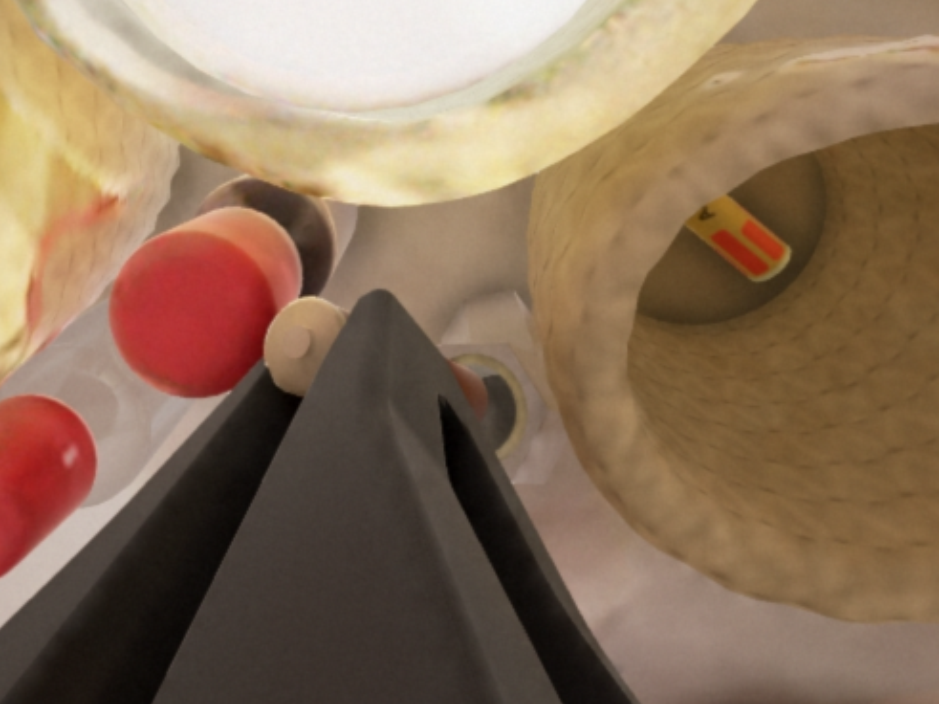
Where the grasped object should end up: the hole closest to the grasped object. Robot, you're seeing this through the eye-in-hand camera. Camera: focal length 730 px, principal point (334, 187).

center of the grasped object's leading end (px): (456, 400)
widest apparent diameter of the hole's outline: 94 px
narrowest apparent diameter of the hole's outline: 86 px
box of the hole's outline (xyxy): [430, 364, 516, 457]
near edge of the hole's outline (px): (515, 421)
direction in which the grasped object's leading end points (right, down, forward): [0.50, 0.37, 0.78]
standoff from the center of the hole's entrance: 11.7 mm
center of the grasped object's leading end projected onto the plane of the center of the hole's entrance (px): (483, 408)
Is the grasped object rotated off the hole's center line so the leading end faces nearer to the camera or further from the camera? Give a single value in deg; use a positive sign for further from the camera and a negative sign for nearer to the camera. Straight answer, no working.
-1
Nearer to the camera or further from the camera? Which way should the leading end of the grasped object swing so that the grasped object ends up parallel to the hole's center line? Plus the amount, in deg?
1 deg further
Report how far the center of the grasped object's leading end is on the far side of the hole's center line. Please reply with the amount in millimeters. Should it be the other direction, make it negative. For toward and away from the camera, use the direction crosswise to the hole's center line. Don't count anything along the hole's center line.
-1.7
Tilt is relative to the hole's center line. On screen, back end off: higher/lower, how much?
Higher, 2°
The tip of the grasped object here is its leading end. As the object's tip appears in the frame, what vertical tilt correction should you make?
Tip tilted up
